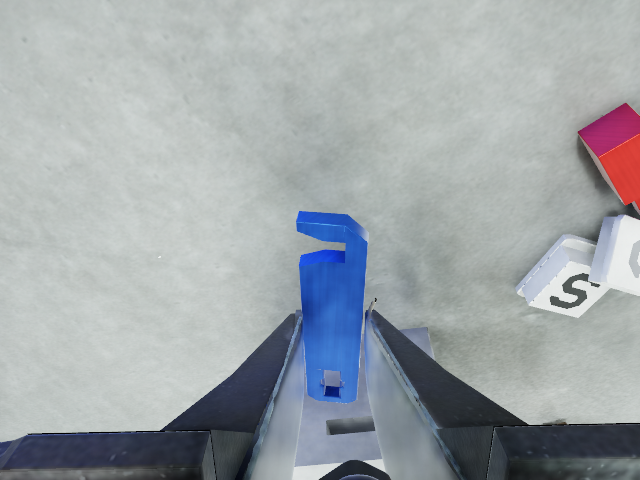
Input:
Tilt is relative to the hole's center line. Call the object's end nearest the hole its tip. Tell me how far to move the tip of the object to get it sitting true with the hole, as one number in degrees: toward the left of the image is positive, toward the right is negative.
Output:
-6.6°
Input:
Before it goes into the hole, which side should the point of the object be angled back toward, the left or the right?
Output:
It should be angled back toward the right.
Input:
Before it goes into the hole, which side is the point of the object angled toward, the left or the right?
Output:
It's angled toward the left.
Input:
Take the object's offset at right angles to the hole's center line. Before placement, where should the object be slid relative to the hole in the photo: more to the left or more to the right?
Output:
It should be slid more to the right.
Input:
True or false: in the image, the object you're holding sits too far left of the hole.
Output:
True
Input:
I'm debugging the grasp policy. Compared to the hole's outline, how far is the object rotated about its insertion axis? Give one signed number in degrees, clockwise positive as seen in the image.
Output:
8.7°
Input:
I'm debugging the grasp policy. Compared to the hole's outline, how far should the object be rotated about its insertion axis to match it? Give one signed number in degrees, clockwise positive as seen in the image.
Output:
-8.7°
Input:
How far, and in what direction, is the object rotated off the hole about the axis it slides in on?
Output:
8.7 degrees clockwise
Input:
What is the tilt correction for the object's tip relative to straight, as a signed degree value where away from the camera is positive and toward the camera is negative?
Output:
-3.1°
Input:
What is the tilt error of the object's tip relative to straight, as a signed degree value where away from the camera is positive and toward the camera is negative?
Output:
+3.1°
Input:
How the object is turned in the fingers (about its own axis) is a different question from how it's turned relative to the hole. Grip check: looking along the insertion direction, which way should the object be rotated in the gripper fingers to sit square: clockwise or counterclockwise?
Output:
Counterclockwise
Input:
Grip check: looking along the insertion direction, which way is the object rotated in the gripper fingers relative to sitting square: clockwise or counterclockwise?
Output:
Clockwise
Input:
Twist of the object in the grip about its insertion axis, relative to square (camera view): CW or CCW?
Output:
CW
